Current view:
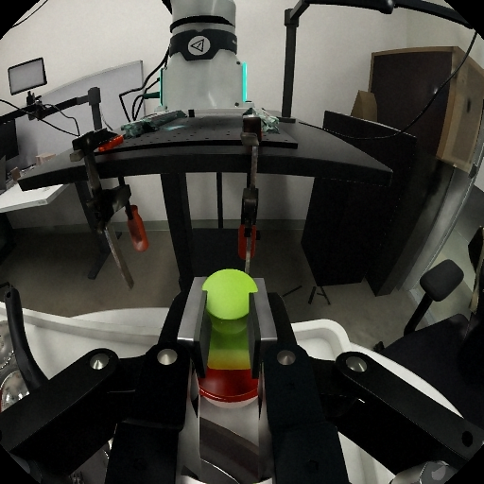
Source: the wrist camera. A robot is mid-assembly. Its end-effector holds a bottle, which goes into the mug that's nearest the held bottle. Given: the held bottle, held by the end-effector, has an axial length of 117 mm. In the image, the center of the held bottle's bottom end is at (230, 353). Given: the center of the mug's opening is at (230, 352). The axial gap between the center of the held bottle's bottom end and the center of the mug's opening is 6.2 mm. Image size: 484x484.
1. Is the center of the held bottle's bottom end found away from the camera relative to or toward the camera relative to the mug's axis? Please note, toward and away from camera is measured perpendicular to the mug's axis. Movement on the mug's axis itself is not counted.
toward
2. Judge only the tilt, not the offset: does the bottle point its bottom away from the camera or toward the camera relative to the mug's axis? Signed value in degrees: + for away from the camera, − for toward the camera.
11
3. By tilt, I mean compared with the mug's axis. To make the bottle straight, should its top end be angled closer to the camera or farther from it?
It should be angled farther from the camera.
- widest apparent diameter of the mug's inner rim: 92 px
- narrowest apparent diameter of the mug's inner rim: 82 px
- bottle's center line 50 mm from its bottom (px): (230, 339)
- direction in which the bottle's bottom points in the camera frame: [-0.04, 0.65, 0.76]
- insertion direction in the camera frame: [-0.03, 0.79, 0.62]
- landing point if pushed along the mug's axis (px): (230, 356)
